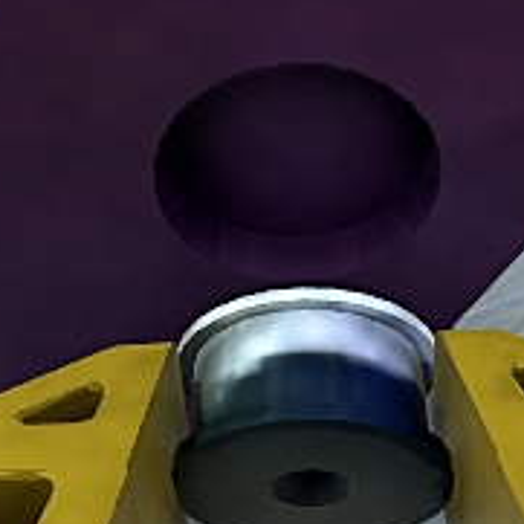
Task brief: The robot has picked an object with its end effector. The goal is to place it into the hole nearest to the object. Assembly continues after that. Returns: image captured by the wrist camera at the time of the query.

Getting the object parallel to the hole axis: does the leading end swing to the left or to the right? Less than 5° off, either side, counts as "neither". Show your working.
Leading end at (307, 362)
10 mm back along its center line: (311, 478)
If it were straight, that would be at (312, 467)
The difference has a component of 2.0 px to the left
At about 12.99 px/mm, that's 2.0 / 12.99 = 0.2 mm
Its back end leans asin(0.2 / 10) = 1° that way, so its leading end points to the right
Final answer: neither

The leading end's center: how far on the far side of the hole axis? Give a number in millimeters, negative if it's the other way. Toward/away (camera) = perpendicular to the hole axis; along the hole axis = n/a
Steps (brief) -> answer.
Leading end at (307, 362), hole at (296, 180)
Gap along the axis ≈ 19.0 mm
Pushed straight in, it lands at (299, 206)
Its miss has a component of 26.6 px further from the camera
Scale that way ≈ 7.69 px/mm
Offset = 26.6 / 7.69 = 3.5 mm
Final answer: 3.5

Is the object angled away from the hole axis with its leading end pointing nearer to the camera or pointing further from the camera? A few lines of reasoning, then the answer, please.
If it were straight, the object would be seen about 50° from end-on
It's seen about 60° from end-on
Its back end leans 60 - 50 = 10° further from the camera, so its leading end points nearer to the camera
Final answer: Nearer
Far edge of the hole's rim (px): (302, 281)
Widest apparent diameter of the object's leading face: 262 px
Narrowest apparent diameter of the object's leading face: 137 px
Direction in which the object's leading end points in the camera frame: [0.02, -0.69, 0.73]
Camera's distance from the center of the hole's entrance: 10.8 cm
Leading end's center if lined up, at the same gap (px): (304, 334)
